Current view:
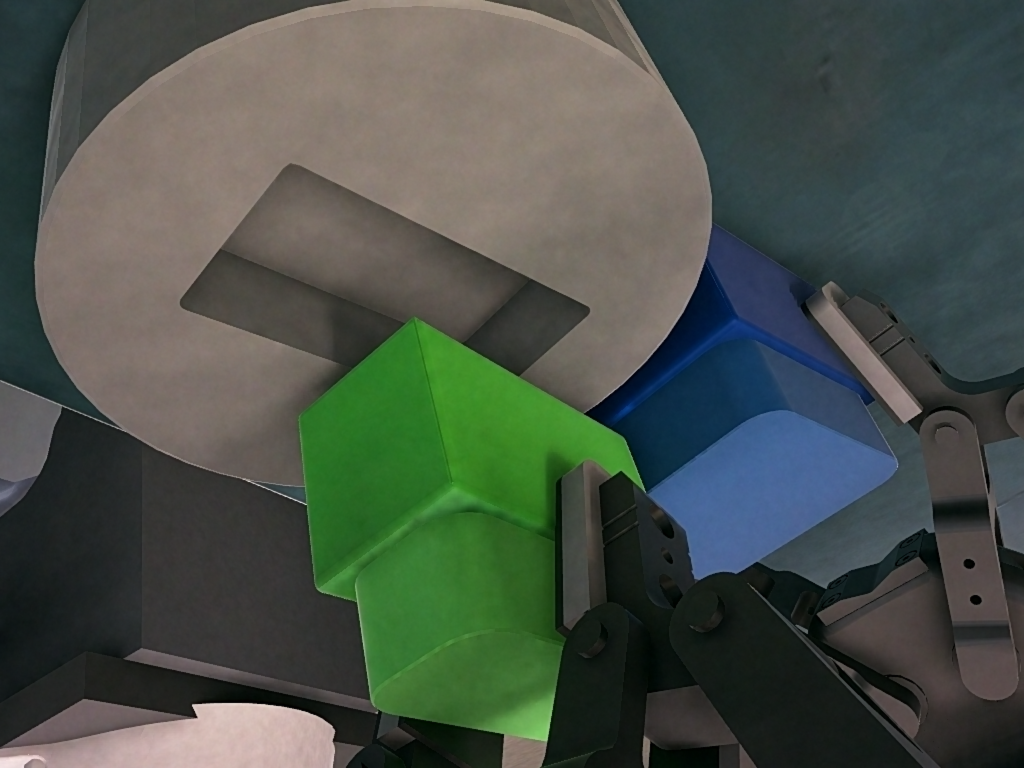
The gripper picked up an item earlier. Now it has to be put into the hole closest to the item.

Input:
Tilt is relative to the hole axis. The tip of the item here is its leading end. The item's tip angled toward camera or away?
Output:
away

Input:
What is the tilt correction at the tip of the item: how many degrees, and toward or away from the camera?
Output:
3° toward the camera

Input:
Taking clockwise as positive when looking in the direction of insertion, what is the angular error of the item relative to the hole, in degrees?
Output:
7°

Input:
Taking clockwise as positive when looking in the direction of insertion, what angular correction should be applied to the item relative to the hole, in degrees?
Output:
-7°

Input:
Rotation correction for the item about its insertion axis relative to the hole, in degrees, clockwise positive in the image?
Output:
-7

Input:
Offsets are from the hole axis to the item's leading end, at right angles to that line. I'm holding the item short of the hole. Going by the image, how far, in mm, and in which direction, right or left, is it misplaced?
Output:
7.8 mm, right

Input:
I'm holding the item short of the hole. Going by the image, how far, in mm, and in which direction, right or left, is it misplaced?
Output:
7.8 mm, right

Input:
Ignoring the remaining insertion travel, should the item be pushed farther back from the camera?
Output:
No.

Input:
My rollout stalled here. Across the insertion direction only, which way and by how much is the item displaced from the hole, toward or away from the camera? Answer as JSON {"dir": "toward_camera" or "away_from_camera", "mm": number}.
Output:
{"dir": "away_from_camera", "mm": 33.2}
